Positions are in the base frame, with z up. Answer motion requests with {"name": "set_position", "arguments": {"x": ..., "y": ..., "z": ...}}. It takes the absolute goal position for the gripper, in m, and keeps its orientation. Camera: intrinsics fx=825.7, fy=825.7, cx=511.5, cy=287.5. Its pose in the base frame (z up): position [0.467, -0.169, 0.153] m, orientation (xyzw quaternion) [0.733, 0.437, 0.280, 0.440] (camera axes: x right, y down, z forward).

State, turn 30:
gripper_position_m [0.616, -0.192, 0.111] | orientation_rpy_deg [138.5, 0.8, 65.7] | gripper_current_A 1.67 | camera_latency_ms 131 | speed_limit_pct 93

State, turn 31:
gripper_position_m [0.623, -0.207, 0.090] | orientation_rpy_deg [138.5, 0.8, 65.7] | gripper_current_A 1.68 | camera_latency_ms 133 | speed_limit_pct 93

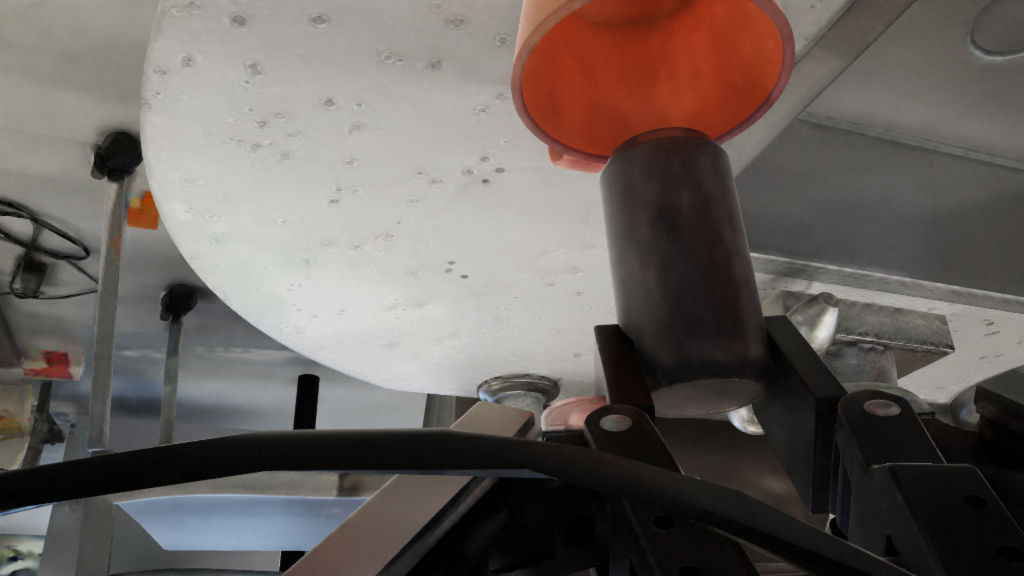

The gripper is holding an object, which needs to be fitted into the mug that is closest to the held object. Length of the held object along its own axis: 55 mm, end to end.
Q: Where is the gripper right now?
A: [0.623, -0.207, 0.090]
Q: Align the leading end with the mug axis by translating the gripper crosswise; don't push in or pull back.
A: {"name": "set_position", "arguments": {"x": 0.607, "y": -0.203, "z": 0.090}}
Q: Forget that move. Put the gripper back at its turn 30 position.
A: {"name": "set_position", "arguments": {"x": 0.616, "y": -0.192, "z": 0.111}}
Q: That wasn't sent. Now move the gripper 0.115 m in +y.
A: {"name": "set_position", "arguments": {"x": 0.623, "y": -0.092, "z": 0.090}}
